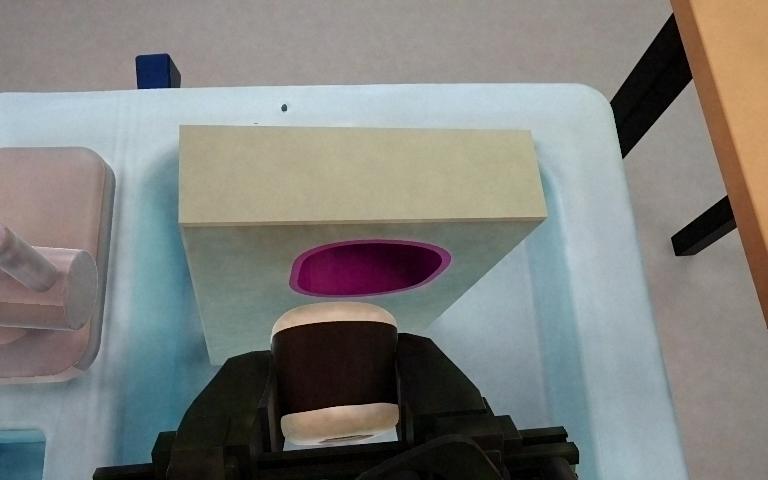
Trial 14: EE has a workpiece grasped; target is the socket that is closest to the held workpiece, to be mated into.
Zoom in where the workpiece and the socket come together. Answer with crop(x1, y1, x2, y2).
crop(110, 70, 520, 480)
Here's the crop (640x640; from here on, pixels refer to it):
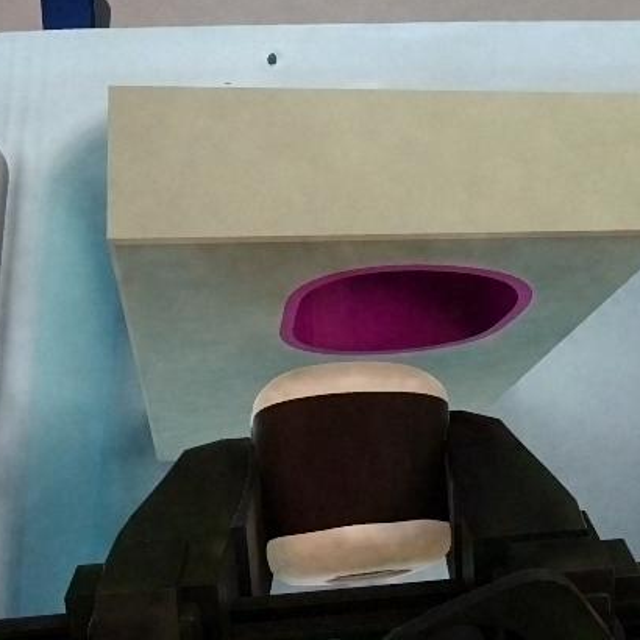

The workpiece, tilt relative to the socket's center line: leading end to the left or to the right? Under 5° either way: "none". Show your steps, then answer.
Leading end at [341, 380]
30 mm back along its center line: [356, 554]
If it were straight, that would be at [354, 555]
The difference has a component of 2.1 px to the right
At about 6.01 px/mm, that's 2.1 / 6.01 = 0.3 mm
Its tail end leans asin(0.3 / 30) = 1° that way, so its leading end points to the left
Final answer: none

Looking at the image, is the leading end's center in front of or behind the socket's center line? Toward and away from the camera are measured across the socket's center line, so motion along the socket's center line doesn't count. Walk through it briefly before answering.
Leading end at [341, 380], socket at [400, 314]
Gap along the axis ≈ 8.3 mm
Pushed straight in, it lands at [338, 335]
Its miss has a component of 15.5 px away from the viewer
Scale that way ≈ 1.67 px/mm
Offset = 15.5 / 1.67 = 9.3 mm
Final answer: Behind
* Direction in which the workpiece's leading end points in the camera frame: [-0.11, -0.93, 0.34]
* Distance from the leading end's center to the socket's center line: 14.5 mm
